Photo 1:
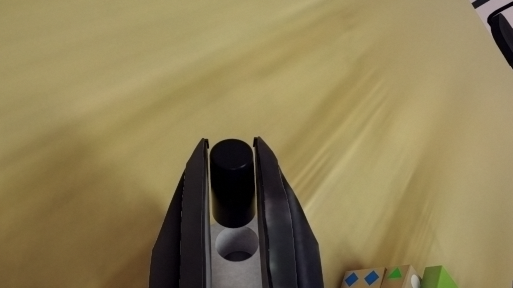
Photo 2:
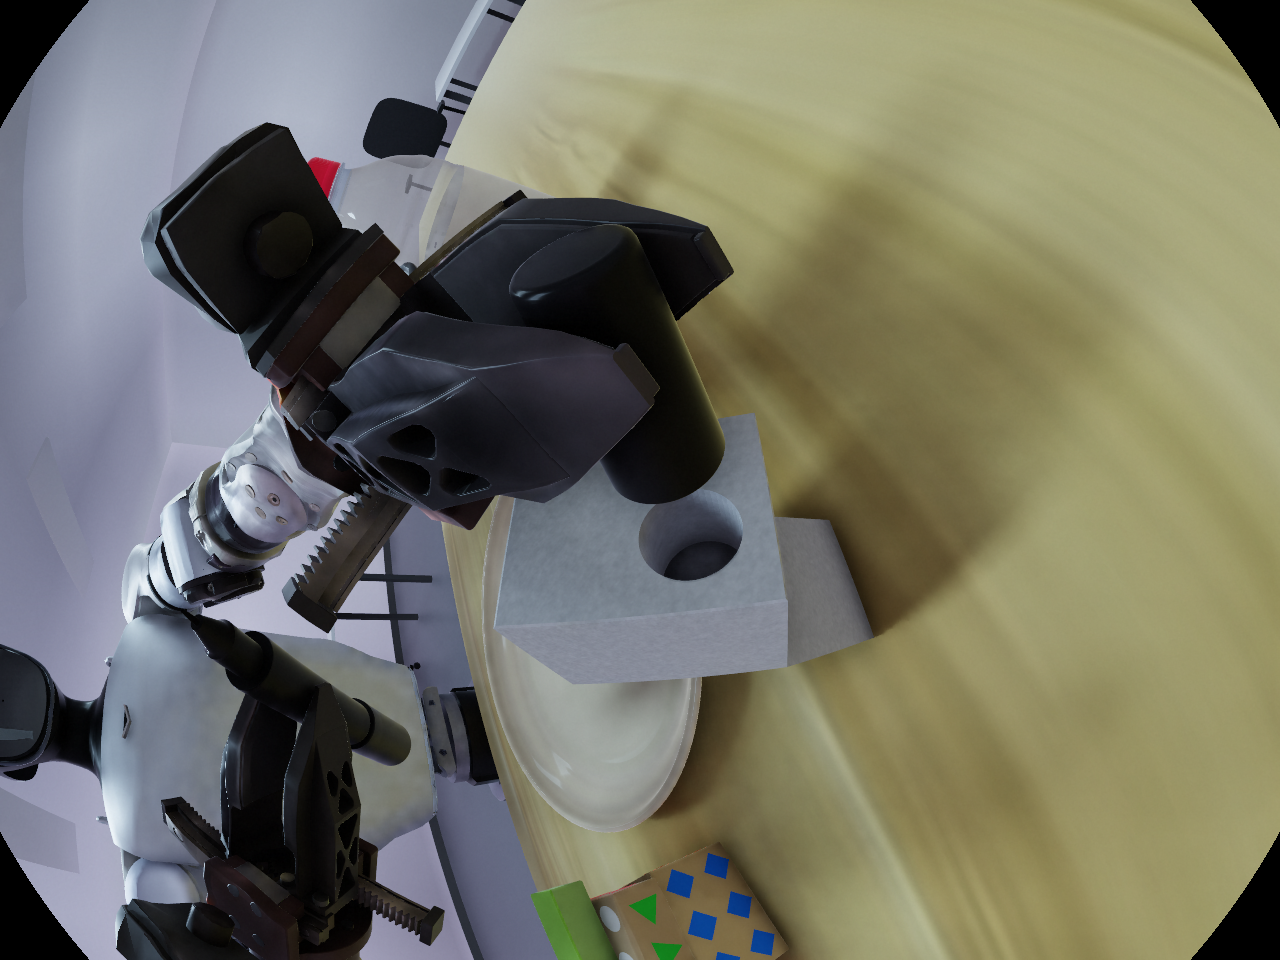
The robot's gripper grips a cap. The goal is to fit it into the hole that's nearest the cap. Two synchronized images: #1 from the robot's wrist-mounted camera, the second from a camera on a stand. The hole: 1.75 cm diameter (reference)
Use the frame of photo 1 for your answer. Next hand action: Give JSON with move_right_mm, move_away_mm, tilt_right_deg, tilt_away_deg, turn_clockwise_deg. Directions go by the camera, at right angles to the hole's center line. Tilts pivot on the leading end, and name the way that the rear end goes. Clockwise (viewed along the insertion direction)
{"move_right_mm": 0.3, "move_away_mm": -0.2, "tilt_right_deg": -1, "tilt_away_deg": 6, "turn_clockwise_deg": 0}

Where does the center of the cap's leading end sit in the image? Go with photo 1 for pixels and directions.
[234, 209]

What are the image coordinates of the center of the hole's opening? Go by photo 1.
[237, 242]

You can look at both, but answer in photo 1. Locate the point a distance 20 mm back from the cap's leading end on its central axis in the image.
[232, 174]

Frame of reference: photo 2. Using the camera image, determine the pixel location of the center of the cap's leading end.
[666, 455]

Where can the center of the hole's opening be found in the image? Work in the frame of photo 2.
[689, 532]

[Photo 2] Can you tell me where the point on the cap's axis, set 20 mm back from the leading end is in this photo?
[608, 336]

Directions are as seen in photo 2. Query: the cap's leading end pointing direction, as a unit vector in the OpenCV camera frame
[0.34, 0.61, 0.72]

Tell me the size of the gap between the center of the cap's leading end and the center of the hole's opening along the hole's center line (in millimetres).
20

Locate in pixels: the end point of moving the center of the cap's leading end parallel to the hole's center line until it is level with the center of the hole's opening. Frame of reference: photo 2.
[692, 531]

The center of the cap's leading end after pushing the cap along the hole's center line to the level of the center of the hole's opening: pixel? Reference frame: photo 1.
[236, 242]
